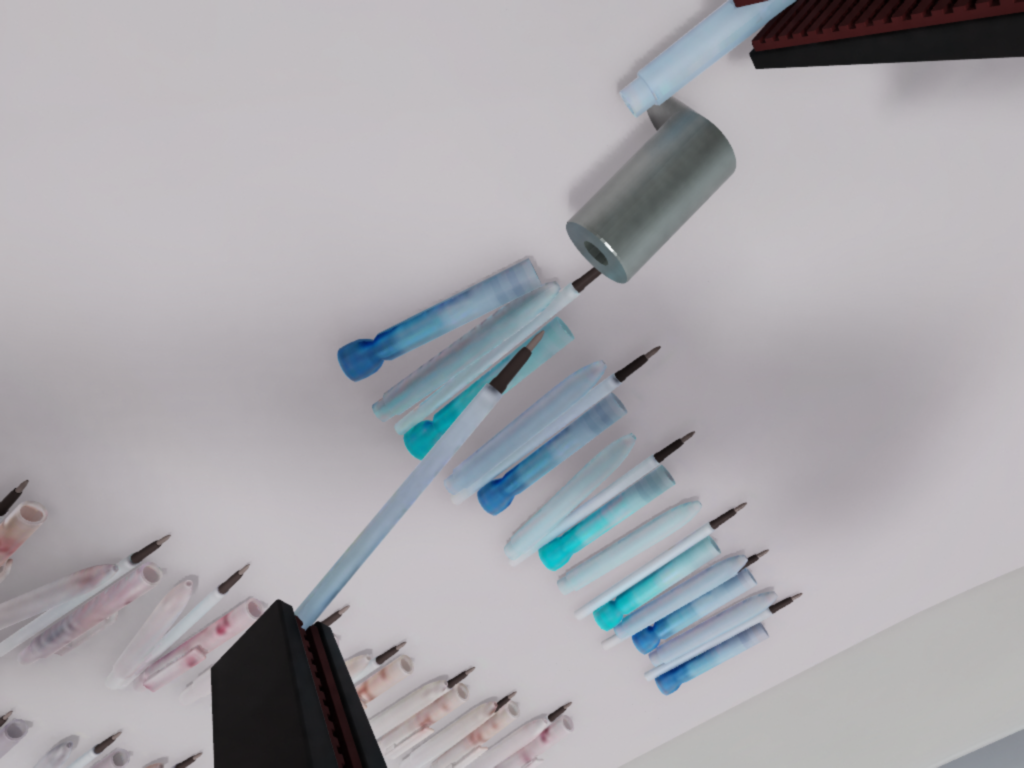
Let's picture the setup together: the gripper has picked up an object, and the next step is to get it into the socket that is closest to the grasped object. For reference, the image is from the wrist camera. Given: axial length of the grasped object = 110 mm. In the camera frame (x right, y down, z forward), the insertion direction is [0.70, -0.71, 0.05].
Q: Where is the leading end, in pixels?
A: x=544, y=330
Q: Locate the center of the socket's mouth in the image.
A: x=596, y=253
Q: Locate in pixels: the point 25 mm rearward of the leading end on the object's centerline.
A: x=484, y=401
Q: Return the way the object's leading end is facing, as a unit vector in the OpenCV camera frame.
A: [0.63, -0.76, 0.16]
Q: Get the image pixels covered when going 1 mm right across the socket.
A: 3.7
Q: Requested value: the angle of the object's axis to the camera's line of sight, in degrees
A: 76
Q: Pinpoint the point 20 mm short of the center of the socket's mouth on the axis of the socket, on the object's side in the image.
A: x=545, y=305
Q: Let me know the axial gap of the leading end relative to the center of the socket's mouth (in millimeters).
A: 25.1
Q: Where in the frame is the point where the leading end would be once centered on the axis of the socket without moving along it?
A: x=531, y=318
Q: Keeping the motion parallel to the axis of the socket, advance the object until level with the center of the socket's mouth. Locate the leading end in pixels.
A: x=608, y=264
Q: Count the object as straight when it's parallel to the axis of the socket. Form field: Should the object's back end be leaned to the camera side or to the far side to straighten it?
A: The back end should be leaned 6° to the far side.
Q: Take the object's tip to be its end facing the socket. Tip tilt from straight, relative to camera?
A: 6° away from the camera.
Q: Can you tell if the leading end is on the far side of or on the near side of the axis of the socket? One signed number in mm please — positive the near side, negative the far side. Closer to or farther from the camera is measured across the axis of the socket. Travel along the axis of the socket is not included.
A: 0.7
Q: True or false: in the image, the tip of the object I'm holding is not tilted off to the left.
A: False
